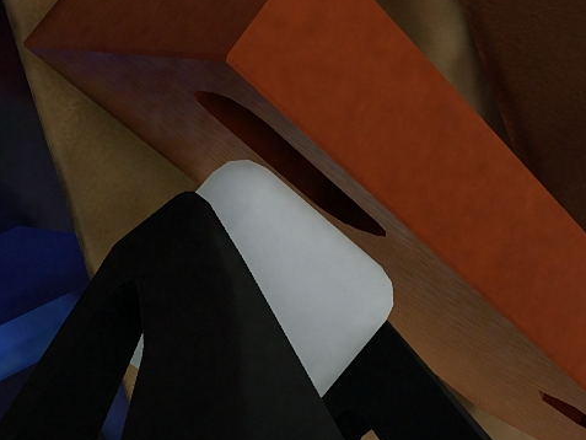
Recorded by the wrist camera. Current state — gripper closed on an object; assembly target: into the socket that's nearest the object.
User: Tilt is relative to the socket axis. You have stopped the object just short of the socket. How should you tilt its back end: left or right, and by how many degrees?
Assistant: Right, 6.1°
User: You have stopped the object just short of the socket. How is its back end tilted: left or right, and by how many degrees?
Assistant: Left, 6.1°
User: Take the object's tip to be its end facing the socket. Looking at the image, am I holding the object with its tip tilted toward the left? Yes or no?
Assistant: No
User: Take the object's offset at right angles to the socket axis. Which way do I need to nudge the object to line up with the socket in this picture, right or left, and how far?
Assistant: Left, 7.3 mm
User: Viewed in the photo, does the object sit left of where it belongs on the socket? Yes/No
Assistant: No
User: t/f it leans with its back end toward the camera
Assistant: false
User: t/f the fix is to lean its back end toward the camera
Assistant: true
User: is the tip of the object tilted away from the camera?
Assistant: no
